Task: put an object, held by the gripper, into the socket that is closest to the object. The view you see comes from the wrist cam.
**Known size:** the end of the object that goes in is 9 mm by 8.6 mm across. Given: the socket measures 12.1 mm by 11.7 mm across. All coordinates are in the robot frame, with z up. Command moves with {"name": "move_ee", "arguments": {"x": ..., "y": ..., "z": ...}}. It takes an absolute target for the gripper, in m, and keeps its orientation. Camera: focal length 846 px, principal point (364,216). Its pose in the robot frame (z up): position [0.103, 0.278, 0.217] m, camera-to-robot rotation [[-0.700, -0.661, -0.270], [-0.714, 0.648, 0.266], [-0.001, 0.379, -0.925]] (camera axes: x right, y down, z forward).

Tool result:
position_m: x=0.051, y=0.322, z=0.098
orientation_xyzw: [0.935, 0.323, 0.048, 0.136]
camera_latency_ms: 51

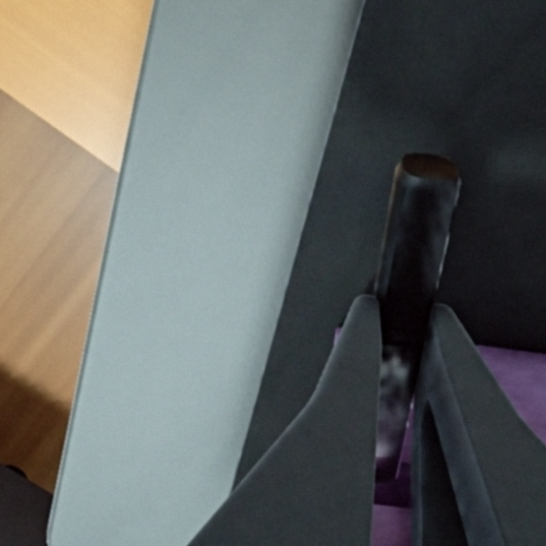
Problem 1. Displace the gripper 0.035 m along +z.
{"name": "move_ee", "arguments": {"x": 0.051, "y": 0.322, "z": 0.133}}
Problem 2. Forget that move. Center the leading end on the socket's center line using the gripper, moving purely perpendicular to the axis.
{"name": "move_ee", "arguments": {"x": 0.048, "y": 0.320, "z": 0.100}}
